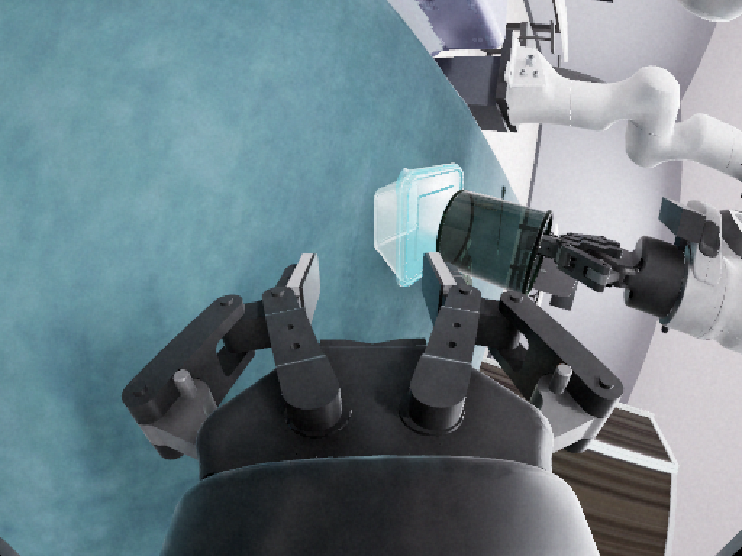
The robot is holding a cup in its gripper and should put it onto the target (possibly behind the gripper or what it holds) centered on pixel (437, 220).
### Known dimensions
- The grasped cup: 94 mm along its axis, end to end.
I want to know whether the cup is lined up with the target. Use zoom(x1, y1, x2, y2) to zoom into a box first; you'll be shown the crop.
zoom(370, 100, 590, 320)
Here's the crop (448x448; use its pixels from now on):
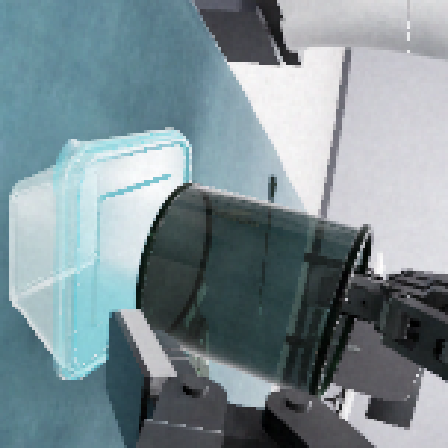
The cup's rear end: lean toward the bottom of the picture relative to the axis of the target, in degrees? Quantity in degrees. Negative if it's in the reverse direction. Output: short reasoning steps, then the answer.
Leading end at x=173, y=261
50 mm back along its center line: x=264, y=289
If it were straight, that would be at x=266, y=282
The difference has a component of 7.8 px toward the bottom of the picture
At about 2.05 px/mm, that's 7.8 / 2.05 = 3.8 mm
Its rear end leans asin(3.8 / 50) = 4° that way, so its leading end points toward the top of the picture
Final answer: 4
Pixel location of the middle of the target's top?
x=137, y=245
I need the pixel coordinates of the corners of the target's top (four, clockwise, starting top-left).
x=99, y=197, x=174, y=173, x=166, y=281, x=93, y=330
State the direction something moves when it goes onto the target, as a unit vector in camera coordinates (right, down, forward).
[-0.80, -0.26, 0.54]
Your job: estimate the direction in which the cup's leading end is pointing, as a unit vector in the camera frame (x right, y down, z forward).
[-0.78, -0.33, 0.53]
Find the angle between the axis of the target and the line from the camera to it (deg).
67
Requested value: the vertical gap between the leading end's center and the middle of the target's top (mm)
21.8
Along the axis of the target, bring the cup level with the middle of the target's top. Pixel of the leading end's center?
x=135, y=253
